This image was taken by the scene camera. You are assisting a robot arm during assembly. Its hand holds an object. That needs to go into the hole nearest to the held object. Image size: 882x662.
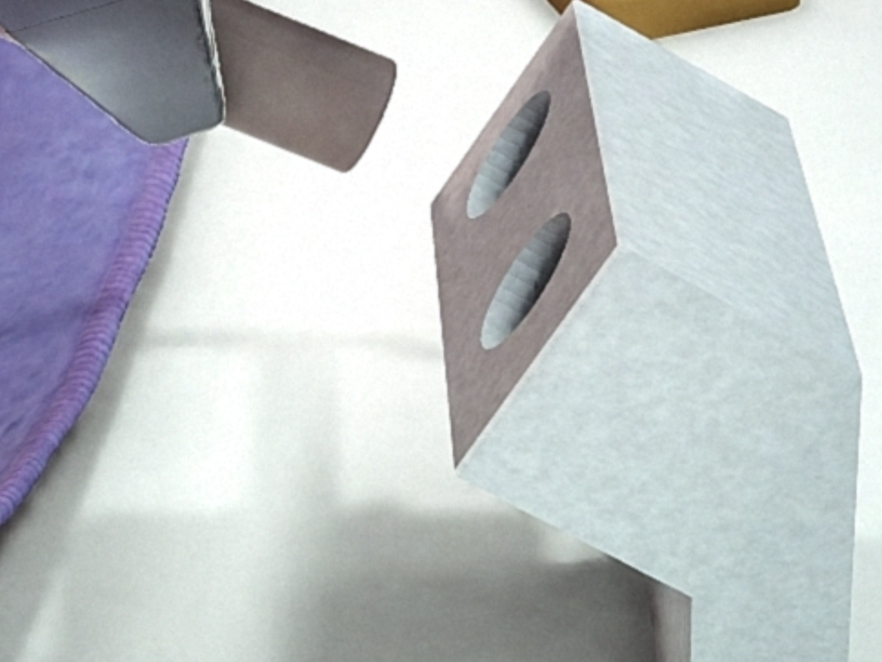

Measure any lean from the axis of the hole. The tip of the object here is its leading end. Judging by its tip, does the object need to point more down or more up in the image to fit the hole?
down
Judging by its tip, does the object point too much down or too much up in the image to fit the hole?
up
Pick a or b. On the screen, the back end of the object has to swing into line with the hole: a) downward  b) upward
b
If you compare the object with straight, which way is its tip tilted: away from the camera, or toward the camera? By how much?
Toward the camera, 2 degrees
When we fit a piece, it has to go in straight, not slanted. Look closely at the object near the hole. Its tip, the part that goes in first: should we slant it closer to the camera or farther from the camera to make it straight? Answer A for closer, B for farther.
B
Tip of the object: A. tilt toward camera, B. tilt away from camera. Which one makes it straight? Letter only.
B
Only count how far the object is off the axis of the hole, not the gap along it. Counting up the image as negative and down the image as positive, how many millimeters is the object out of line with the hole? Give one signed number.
+4 mm
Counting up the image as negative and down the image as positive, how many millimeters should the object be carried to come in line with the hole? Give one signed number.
-4 mm
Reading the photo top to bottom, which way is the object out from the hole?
Toward the bottom
